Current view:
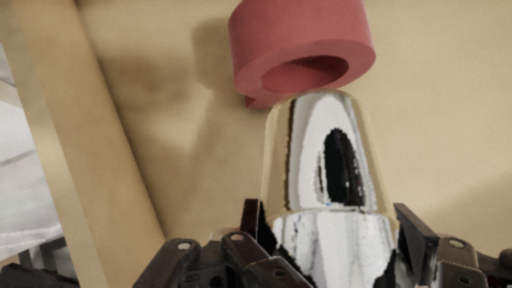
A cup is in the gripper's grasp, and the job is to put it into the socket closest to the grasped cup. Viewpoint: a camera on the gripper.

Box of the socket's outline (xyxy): [259, 55, 349, 93]
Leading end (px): (315, 116)
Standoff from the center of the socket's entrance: 33.8 mm
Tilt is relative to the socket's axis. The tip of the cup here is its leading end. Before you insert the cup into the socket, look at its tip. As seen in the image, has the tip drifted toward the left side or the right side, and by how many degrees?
The right side, 4 degrees
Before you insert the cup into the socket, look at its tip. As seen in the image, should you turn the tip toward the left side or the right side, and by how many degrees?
The left side, 4 degrees
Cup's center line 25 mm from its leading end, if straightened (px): (322, 158)
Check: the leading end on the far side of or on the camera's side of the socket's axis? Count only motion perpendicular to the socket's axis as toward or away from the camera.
Camera's side
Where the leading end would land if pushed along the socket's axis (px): (306, 63)
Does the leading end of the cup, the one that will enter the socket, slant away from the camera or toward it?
away
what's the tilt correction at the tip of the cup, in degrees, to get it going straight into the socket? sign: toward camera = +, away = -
+22°
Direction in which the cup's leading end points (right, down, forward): [0.03, -0.85, 0.52]
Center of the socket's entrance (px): (303, 76)
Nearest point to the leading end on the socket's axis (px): (311, 125)
